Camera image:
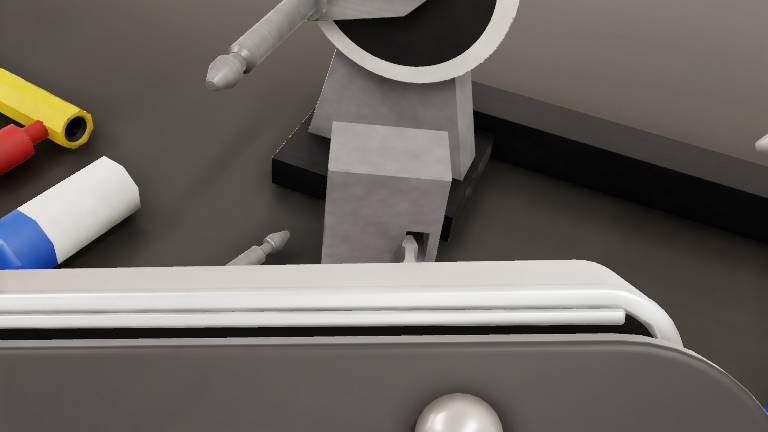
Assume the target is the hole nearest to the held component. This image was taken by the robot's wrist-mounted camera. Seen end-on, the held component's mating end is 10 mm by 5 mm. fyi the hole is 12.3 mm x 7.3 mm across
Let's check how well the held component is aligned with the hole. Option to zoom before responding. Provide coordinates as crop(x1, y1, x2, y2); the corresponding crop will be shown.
crop(370, 180, 470, 280)
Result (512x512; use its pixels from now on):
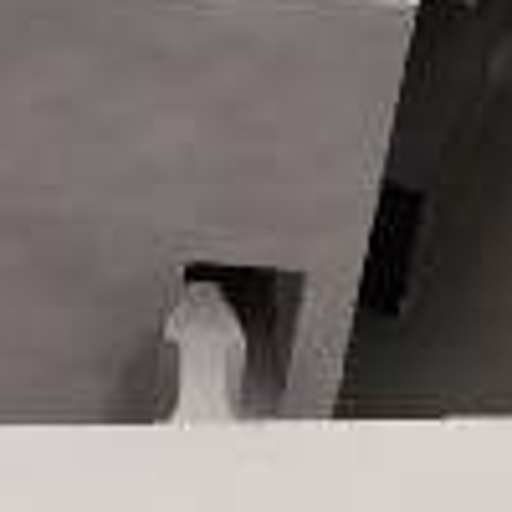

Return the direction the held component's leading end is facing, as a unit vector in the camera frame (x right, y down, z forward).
[0.02, -0.65, 0.76]

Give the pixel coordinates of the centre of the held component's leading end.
[198, 321]

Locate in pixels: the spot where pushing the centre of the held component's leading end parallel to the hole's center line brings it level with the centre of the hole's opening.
[198, 314]

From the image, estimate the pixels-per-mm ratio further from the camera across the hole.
11.8

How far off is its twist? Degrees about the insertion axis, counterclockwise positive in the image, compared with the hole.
+3.8

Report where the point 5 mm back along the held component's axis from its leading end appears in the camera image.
[198, 377]

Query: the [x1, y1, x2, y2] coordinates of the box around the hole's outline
[162, 261, 307, 415]

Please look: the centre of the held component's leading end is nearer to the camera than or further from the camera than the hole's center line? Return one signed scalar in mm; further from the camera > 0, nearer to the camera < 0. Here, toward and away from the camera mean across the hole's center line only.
-2

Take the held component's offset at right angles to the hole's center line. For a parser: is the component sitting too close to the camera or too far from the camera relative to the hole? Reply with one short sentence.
It is too close to the camera.

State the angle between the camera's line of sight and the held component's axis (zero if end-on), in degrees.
42.5°

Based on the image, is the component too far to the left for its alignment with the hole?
Yes

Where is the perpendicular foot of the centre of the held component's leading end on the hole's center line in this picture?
[234, 346]

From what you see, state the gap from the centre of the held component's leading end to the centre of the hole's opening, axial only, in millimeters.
1 mm
